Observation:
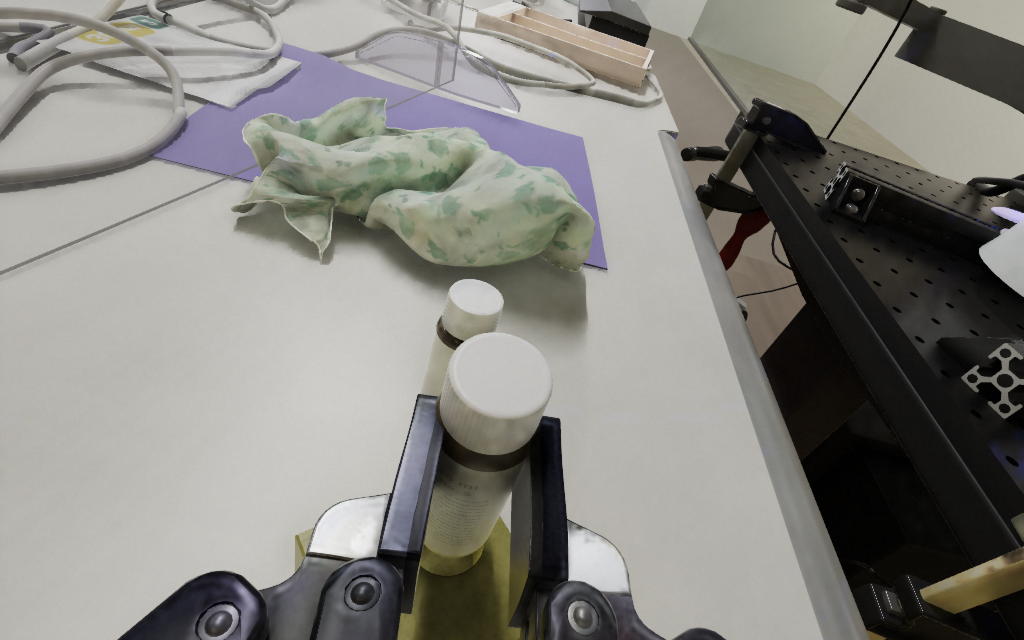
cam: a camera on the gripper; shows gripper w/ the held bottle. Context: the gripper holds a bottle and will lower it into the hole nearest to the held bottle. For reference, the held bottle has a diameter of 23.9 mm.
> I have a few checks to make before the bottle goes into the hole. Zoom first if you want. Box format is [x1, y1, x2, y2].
[140, 210, 570, 640]
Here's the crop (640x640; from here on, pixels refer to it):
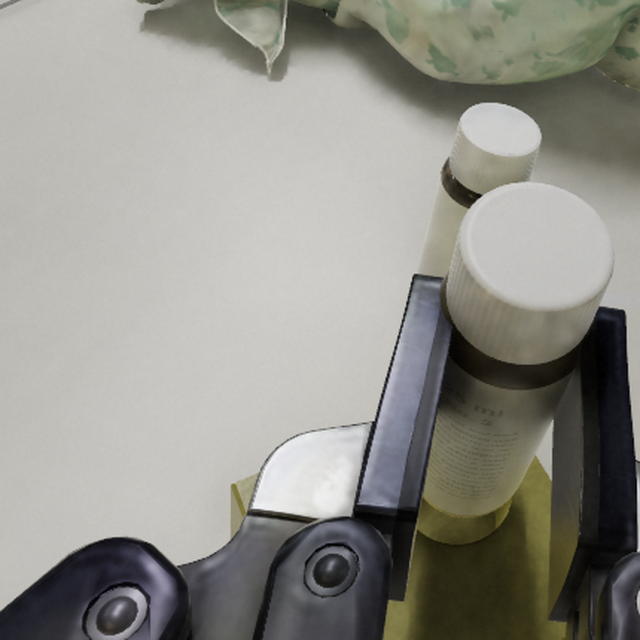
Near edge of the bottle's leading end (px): [444, 515]
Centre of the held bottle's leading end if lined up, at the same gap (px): [464, 462]
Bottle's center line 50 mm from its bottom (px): [505, 343]

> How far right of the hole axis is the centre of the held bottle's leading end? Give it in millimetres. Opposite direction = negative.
0
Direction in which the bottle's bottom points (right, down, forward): [-0.21, 0.65, 0.73]
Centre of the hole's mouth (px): [456, 483]

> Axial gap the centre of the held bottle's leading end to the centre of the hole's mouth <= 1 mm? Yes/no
No
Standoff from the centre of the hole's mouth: 10 mm

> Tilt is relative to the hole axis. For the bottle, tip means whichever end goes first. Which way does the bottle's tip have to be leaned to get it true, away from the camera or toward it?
Toward

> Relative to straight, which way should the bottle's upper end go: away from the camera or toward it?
Its upper end should go away from the camera.
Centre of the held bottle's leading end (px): [466, 460]
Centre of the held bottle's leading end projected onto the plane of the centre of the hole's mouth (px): [457, 481]
